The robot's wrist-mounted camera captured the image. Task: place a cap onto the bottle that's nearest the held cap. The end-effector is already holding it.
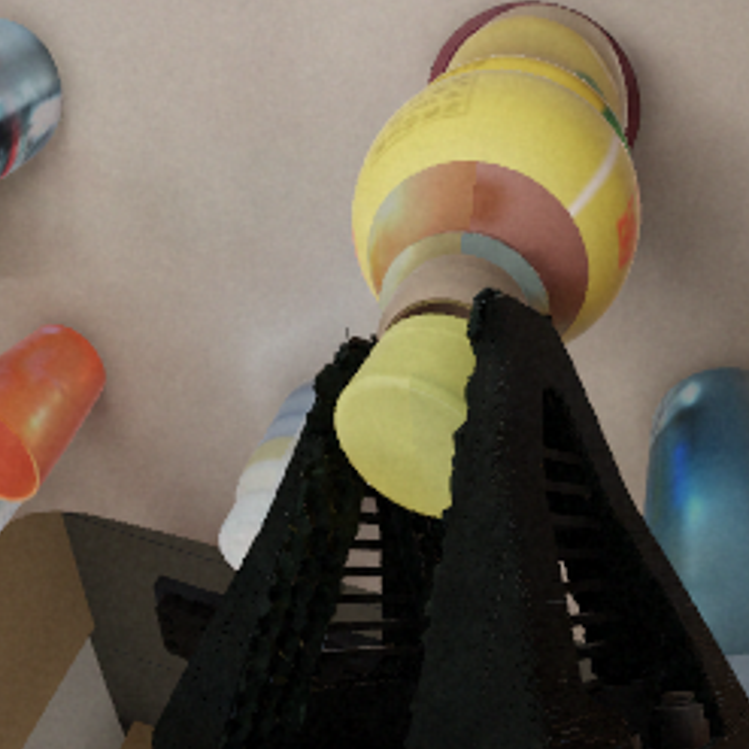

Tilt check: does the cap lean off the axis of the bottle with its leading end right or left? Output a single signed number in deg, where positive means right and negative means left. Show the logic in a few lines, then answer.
Leading end at (457, 388)
10 mm back along its center line: (433, 427)
If it were straight, that would be at (446, 425)
The difference has a component of 11.7 px left
At about 6.29 px/mm, that's 11.7 / 6.29 = 1.9 mm
Its back end leans asin(1.9 / 10) = 11° that way, so its leading end points right
So: 11
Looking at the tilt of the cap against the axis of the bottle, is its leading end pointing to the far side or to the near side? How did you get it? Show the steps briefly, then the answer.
Leading end at (457, 388)
10 mm back along its center line: (433, 427)
If it were straight, that would be at (446, 425)
The difference has a component of 7.1 px to the far side
At about 4.81 px/mm, that's 7.1 / 4.81 = 1.5 mm
Its back end leans asin(1.5 / 10) = 9° that way, so its leading end points to the near side
So: Near side
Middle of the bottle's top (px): (447, 358)
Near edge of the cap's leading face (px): (477, 322)
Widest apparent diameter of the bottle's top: 143 px
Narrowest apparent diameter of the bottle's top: 117 px
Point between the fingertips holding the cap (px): (438, 326)
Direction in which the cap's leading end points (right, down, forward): [0.44, -0.61, 0.66]
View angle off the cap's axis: 47°
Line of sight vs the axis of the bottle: 35°
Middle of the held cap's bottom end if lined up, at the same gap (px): (440, 377)
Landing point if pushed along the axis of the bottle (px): (463, 369)
